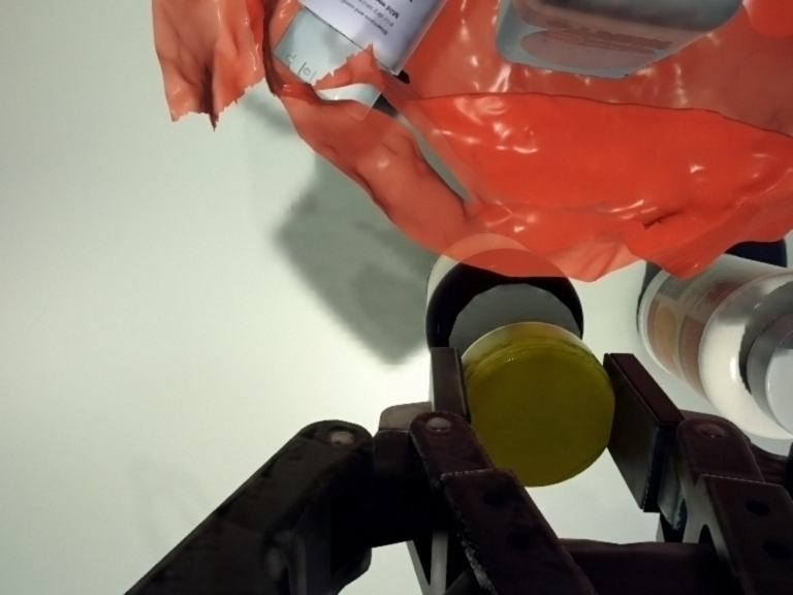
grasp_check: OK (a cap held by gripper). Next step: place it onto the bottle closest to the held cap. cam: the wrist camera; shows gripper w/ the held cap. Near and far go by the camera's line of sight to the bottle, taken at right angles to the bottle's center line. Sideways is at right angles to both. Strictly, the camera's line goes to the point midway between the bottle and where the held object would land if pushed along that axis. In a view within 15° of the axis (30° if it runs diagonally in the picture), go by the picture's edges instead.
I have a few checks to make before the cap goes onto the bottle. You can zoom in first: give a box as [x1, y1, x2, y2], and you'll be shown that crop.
[350, 260, 650, 560]
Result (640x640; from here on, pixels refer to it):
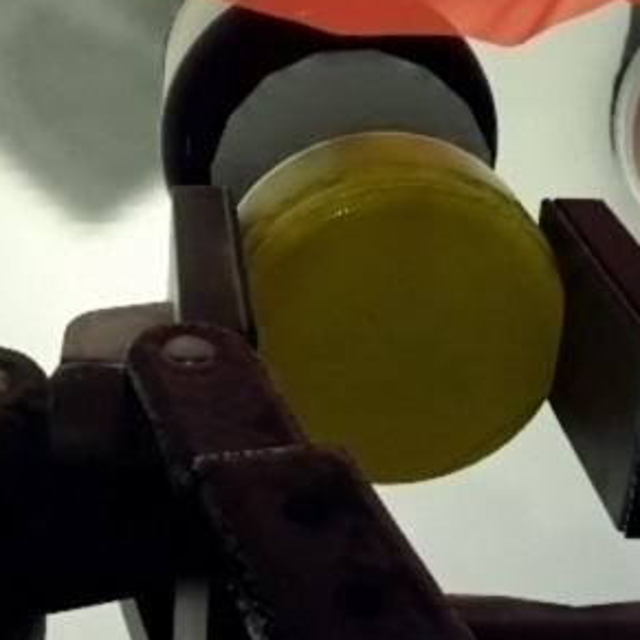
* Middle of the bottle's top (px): (350, 189)
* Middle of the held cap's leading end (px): (374, 280)
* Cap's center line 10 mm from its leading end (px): (388, 322)
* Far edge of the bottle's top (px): (409, 311)
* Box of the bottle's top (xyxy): [210, 49, 493, 323]
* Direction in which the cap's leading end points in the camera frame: [0.02, -0.35, 0.94]
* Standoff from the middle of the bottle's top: 8 mm
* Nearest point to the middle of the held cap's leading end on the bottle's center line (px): (359, 205)
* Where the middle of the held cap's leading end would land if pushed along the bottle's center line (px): (365, 260)

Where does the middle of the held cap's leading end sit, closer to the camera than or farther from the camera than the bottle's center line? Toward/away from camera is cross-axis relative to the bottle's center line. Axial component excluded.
Farther

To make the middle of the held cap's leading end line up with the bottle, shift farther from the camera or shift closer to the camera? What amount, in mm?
9 mm closer

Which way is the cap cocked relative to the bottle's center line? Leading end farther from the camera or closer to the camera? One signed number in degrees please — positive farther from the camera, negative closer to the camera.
-11
